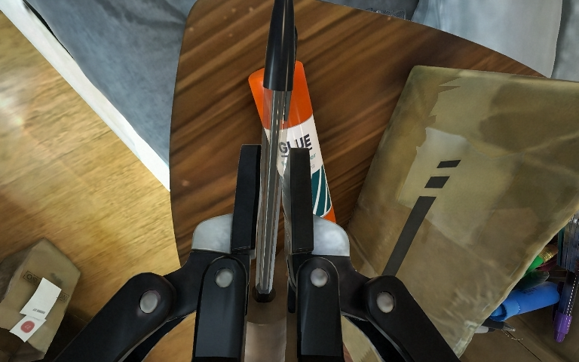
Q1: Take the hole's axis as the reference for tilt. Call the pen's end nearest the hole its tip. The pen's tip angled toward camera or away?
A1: away

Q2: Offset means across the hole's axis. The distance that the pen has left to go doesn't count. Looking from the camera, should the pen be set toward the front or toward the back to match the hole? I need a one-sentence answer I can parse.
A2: It should be set toward the back.

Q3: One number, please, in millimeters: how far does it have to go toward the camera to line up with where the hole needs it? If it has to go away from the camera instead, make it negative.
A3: -4.0 mm
